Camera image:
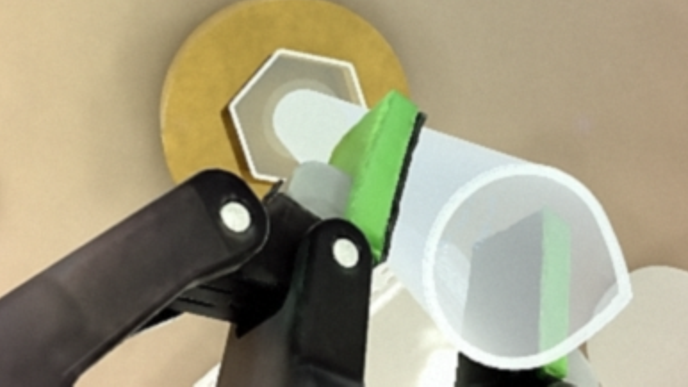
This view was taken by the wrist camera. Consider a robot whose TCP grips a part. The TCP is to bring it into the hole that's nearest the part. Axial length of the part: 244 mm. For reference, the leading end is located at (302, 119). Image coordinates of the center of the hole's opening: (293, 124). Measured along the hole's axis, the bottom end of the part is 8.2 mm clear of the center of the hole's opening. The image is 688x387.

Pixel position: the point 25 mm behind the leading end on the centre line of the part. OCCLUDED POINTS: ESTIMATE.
(309, 124)
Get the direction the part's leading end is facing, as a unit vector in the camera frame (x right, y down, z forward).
[-0.17, -0.02, 0.99]
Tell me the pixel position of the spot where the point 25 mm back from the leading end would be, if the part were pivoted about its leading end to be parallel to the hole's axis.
(314, 129)
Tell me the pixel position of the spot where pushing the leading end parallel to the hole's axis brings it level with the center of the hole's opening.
(298, 116)
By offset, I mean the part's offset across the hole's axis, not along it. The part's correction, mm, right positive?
-3 mm
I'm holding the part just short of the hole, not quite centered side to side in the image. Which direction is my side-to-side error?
Rightward.
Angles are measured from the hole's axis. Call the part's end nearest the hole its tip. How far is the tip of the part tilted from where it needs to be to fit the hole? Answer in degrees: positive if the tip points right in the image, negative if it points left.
+5°
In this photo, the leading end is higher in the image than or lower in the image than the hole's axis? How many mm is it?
5 mm higher
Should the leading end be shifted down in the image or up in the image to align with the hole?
Down
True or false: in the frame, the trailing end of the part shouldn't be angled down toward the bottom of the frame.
False
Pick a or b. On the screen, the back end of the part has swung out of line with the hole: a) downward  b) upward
b
